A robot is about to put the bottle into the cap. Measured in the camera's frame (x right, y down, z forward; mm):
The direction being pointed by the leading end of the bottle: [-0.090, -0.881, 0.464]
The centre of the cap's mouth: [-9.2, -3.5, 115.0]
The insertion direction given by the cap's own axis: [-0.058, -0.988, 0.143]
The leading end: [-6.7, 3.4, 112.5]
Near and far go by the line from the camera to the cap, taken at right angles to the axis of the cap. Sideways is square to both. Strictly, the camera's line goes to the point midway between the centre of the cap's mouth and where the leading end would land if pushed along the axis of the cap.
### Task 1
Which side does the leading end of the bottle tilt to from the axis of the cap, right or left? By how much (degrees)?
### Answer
1° left
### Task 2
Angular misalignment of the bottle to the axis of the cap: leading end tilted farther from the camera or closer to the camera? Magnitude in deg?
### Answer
20° farther
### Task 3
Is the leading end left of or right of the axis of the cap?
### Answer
right
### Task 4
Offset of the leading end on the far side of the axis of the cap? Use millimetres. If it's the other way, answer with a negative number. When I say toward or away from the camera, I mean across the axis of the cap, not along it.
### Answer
-1.6
